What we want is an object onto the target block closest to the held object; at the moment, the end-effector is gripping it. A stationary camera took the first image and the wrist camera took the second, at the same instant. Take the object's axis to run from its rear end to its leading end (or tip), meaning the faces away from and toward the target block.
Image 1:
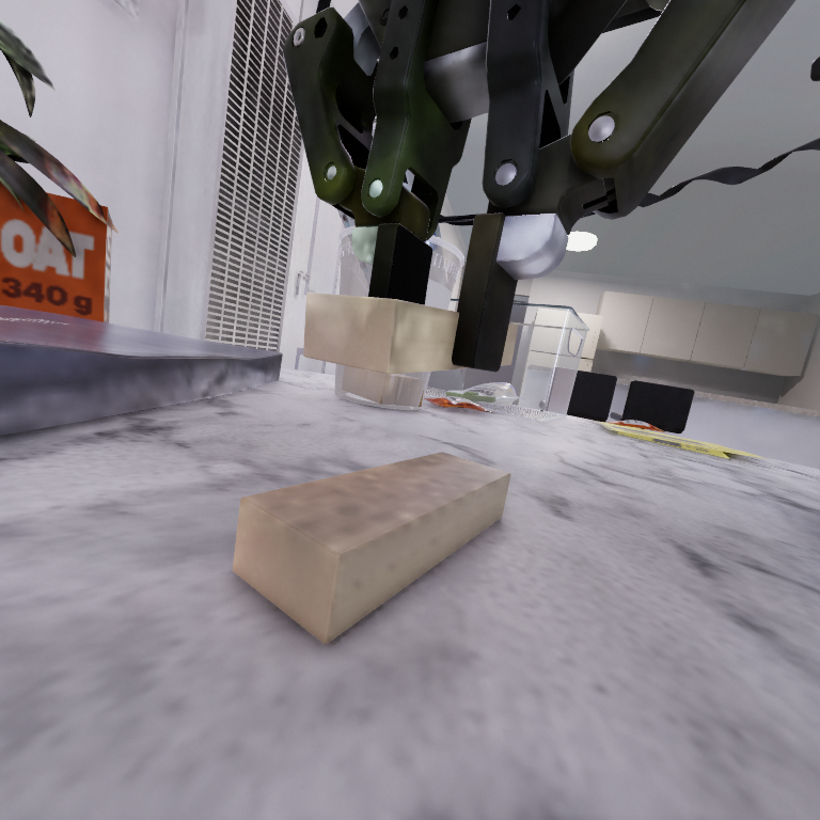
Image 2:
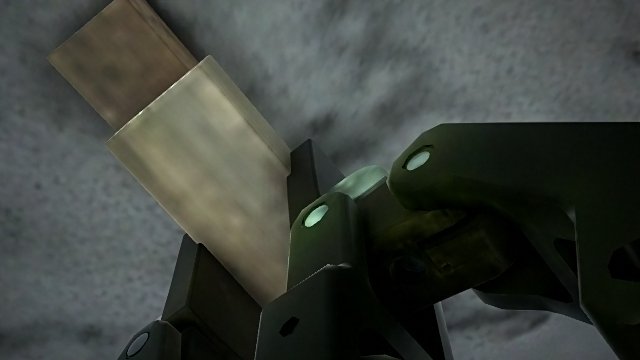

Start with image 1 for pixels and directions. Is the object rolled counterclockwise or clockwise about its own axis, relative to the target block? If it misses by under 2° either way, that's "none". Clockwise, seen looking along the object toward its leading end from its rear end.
none
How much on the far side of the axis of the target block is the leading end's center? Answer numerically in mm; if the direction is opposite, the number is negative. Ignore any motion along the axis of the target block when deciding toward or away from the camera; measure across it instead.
24
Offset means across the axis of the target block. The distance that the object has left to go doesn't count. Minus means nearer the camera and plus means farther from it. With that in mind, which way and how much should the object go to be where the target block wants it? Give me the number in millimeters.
-24 mm
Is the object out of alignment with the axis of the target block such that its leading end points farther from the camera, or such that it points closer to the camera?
farther
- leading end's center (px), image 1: (429, 362)
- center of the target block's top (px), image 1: (412, 481)
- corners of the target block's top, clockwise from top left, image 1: (236, 496), (441, 450), (513, 473), (339, 557)
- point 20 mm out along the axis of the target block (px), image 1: (426, 402)
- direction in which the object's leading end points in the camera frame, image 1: [-0.11, 0.97, 0.22]
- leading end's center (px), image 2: (278, 218)
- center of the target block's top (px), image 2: (188, 141)
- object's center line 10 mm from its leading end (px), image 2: (276, 236)
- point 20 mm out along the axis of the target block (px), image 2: (179, 171)
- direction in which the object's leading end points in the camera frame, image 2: [0.00, -0.33, 0.95]
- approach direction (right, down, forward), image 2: [-0.07, -0.40, 0.91]
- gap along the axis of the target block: 30 mm
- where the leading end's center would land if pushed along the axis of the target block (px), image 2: (276, 168)
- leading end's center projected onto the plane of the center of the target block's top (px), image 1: (413, 456)
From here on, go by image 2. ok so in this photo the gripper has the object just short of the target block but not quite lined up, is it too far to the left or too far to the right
too far to the right
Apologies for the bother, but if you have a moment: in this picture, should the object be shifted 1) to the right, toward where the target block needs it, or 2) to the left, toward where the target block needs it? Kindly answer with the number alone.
2
